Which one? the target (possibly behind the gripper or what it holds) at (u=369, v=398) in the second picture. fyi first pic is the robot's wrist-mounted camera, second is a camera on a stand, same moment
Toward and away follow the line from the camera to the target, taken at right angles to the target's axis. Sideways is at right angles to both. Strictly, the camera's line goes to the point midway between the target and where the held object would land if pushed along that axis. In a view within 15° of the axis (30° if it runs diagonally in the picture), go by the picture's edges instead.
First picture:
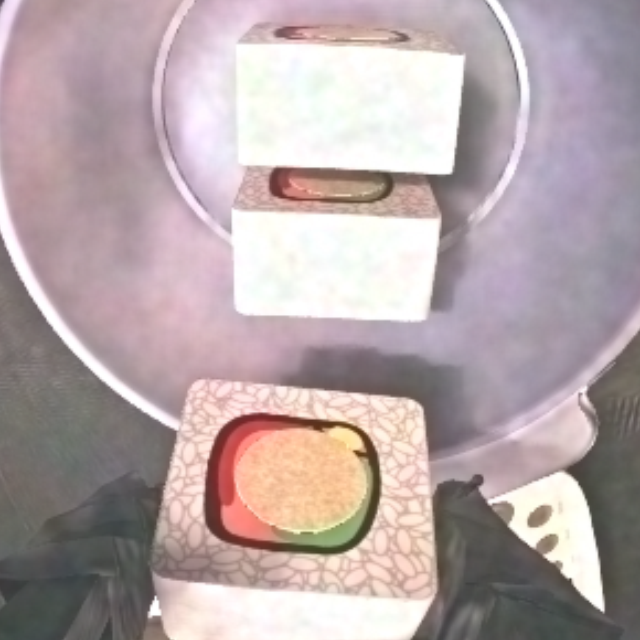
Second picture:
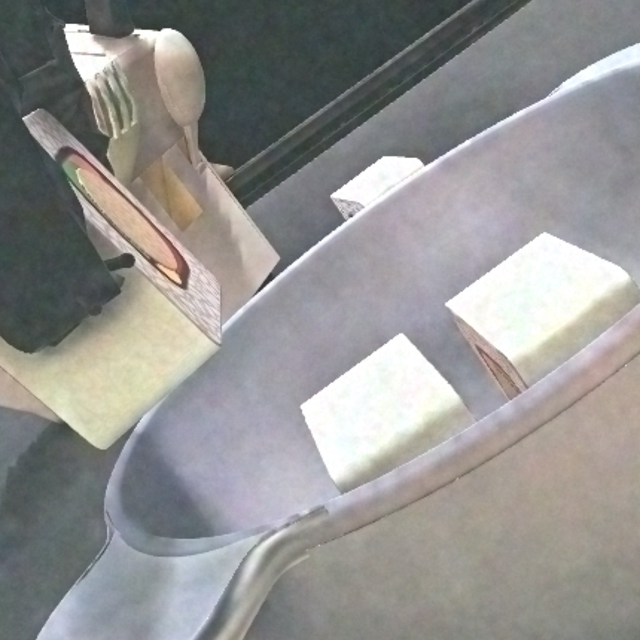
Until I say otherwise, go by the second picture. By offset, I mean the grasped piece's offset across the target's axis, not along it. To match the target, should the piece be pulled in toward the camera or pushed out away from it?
Pulled in
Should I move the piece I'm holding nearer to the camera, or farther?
I should move it nearer.
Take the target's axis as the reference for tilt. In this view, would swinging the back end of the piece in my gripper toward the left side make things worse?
Yes
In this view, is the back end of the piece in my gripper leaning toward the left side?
Yes
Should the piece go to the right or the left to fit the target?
It should go to the right.
